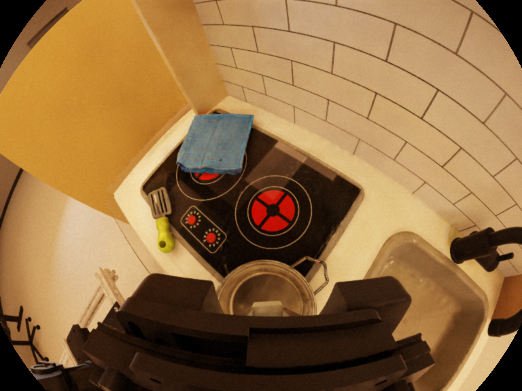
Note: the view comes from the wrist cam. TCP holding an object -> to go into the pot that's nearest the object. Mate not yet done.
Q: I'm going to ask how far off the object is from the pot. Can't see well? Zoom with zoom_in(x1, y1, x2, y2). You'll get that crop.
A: zoom_in(150, 191, 350, 391)
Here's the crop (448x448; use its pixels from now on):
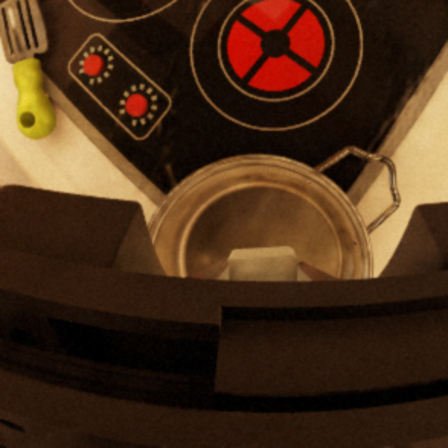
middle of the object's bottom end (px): (264, 276)
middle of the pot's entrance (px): (252, 271)
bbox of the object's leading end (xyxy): [230, 244, 297, 306]
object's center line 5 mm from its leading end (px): (263, 279)
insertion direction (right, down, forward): [0.16, 0.38, 0.91]
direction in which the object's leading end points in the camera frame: [0.04, 0.36, 0.93]
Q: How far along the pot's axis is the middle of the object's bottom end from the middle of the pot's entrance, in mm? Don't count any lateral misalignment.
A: Hard to tell from nearly end-on: roughly 9 to 29 mm. A side view would help.
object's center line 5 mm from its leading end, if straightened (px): (262, 278)
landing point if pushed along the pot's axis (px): (267, 270)
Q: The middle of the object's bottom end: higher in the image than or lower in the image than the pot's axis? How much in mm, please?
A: 0 mm
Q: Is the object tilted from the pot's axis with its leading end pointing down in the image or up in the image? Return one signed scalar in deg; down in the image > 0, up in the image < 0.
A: -2
